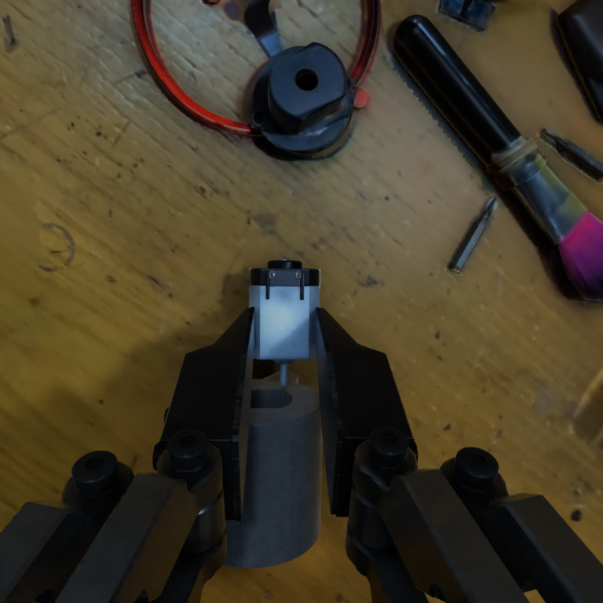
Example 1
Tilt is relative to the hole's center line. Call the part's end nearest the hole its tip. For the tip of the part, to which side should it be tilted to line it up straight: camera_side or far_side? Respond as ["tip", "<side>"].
["tip", "far_side"]

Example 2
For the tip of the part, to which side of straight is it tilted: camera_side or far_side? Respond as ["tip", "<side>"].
["tip", "camera_side"]

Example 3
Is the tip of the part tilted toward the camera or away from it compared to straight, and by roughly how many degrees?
Toward the camera, 7°

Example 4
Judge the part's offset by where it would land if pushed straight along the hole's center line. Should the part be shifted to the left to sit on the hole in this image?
Yes

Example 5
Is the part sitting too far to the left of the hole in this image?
No

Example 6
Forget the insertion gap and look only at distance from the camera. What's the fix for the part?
Move it toward the camera.
